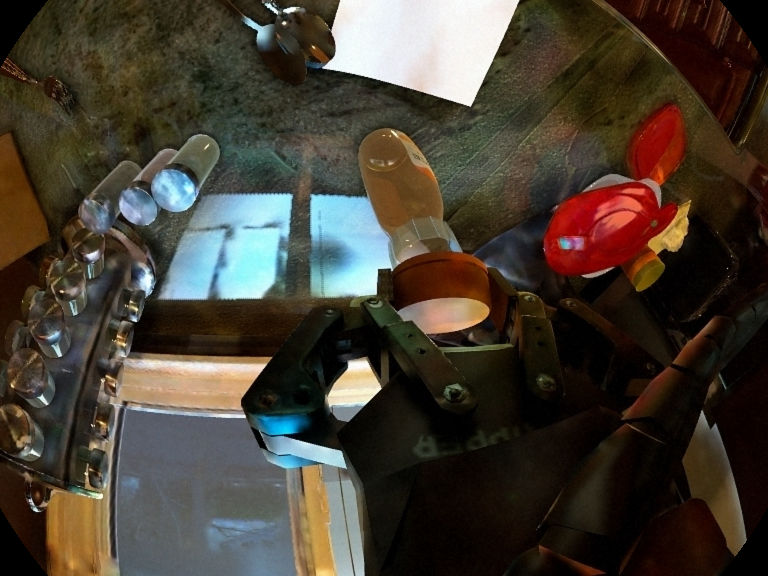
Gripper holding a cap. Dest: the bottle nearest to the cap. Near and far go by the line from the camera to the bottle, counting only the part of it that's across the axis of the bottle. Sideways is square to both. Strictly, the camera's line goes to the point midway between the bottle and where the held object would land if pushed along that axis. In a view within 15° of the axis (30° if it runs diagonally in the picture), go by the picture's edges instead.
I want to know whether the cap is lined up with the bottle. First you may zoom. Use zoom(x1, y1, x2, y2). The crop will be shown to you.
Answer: zoom(320, 90, 540, 310)
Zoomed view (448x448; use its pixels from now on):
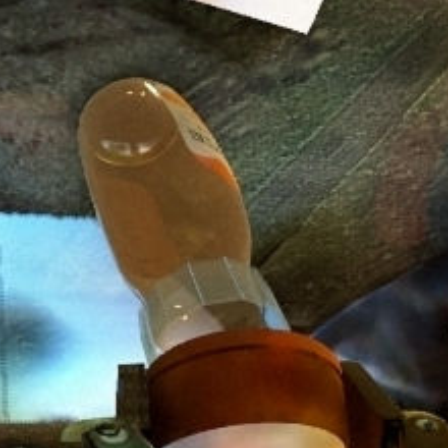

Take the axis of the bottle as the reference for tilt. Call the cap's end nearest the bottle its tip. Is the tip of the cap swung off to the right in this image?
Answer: Yes.

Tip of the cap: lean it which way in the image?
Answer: Left

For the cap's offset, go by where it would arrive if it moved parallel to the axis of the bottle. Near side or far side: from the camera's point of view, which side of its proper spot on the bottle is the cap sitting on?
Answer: Near side

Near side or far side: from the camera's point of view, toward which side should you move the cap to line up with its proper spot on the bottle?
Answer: Far side

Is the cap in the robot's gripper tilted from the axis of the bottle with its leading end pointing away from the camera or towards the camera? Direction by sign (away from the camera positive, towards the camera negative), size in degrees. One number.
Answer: -9

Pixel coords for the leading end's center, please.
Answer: x=240, y=382

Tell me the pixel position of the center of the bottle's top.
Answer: x=220, y=353

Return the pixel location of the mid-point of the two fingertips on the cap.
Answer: x=236, y=388

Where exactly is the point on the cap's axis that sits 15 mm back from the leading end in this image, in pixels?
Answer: x=245, y=433

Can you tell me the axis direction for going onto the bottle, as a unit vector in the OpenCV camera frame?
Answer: [-0.17, -0.75, 0.64]

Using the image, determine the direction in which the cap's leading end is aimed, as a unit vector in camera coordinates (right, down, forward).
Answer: [-0.01, -0.88, 0.47]

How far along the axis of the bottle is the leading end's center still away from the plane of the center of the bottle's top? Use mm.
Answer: 30 mm

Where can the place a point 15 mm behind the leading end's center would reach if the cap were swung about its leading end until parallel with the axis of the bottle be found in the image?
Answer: x=256, y=425

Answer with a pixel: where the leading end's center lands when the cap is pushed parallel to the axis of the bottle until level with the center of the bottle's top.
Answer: x=212, y=309
